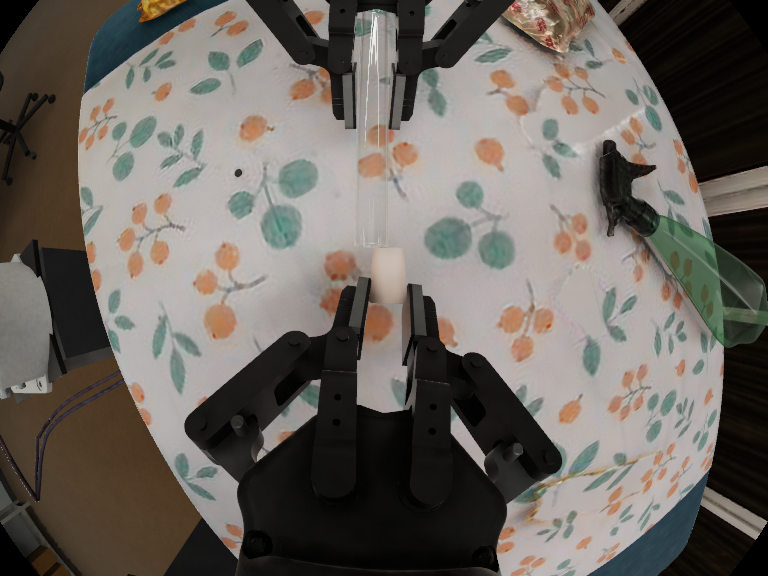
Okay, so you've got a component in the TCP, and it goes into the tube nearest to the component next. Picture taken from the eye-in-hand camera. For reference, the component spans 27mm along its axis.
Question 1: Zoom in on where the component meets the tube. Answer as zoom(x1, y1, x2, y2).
zoom(310, 180, 460, 330)
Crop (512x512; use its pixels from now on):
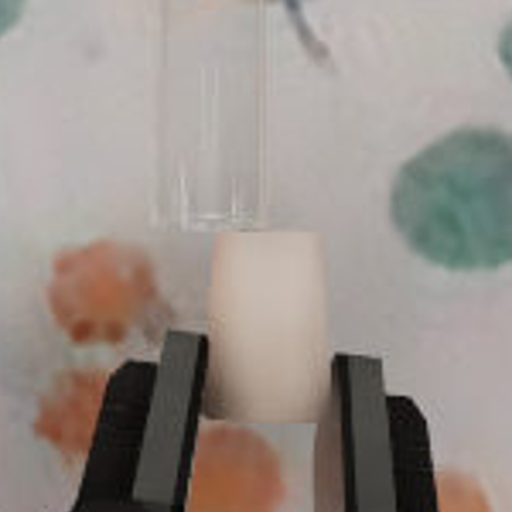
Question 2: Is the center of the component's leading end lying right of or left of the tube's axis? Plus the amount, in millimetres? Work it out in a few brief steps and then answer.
Leading end at (268, 232), tube at (208, 225)
Gap along the axis ≈ 3.3 mm
Pushed straight in, it lands at (268, 210)
Its miss has a component of 60.0 px right
Scale that way ≈ 6.42 px/mm
Offset = 60.0 / 6.42 = 9.3 mm
=> Right, 9.3 mm
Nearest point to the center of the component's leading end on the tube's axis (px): (208, 245)
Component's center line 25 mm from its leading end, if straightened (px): (268, 404)
